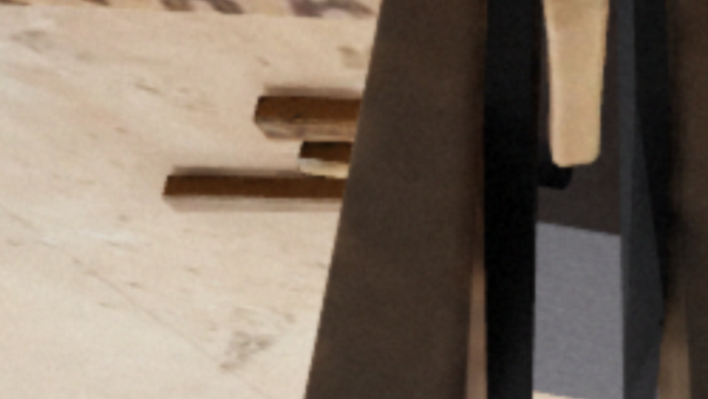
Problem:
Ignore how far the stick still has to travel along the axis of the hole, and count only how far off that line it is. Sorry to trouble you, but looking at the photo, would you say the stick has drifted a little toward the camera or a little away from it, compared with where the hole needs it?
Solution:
toward
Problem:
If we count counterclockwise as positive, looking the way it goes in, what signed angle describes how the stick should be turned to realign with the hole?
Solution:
-20°
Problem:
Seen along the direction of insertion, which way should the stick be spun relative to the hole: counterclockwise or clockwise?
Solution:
It should be spun clockwise.
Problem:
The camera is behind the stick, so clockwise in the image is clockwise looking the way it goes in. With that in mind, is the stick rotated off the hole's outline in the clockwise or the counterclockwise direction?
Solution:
It's rotated off in the counterclockwise direction.
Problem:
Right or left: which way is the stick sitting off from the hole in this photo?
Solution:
right
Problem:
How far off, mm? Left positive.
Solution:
-3.2 mm
